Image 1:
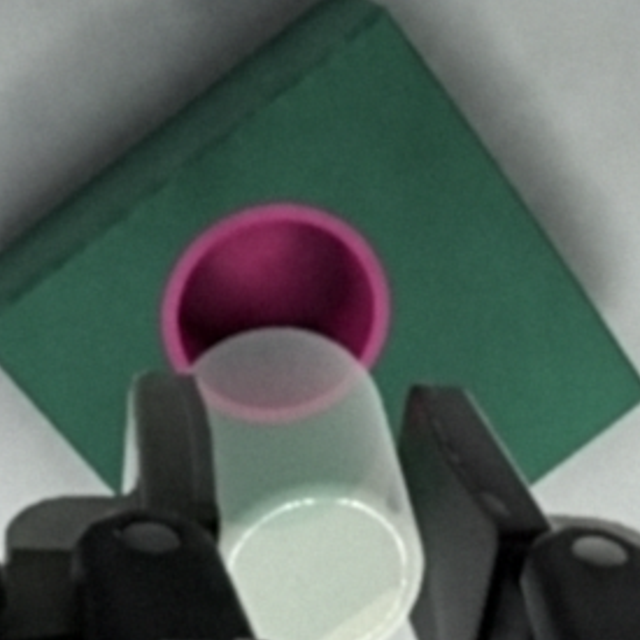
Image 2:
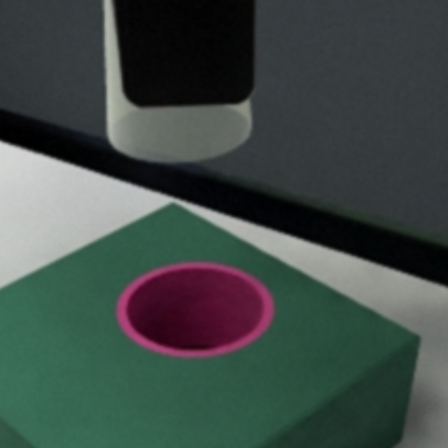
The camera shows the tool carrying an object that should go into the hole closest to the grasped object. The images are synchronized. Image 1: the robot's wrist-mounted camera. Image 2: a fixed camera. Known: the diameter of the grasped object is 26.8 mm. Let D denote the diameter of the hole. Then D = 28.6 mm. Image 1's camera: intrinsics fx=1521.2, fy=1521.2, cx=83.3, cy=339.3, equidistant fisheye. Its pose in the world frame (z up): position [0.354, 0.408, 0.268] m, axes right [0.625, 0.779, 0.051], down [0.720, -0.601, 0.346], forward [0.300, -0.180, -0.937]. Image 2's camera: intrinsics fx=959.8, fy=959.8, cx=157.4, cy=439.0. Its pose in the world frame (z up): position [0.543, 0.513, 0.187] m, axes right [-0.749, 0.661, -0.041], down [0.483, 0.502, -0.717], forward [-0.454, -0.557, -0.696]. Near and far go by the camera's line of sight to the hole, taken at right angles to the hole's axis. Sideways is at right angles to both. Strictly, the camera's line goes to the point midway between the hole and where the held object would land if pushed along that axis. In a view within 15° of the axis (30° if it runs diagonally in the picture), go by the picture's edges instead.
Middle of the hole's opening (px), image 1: (276, 316)
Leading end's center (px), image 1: (273, 431)
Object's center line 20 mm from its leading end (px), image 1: (296, 509)
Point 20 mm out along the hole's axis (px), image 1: (302, 367)
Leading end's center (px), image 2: (179, 130)
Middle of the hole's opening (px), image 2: (195, 307)
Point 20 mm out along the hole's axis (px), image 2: (193, 223)
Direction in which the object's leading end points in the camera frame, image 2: [0.07, 0.74, 0.67]
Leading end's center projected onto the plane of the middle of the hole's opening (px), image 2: (183, 289)
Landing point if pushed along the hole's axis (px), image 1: (231, 329)

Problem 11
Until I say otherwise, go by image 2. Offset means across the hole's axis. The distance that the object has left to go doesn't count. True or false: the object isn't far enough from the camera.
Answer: False

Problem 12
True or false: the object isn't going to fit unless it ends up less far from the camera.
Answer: True

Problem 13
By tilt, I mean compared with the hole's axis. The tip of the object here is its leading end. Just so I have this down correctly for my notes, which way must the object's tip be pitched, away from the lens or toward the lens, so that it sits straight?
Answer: Away

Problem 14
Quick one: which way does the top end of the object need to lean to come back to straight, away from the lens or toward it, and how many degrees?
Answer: Toward the lens, 2°

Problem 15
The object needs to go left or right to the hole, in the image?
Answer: Right

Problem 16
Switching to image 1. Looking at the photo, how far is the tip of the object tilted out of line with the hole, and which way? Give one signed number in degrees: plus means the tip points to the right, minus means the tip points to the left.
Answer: 3°
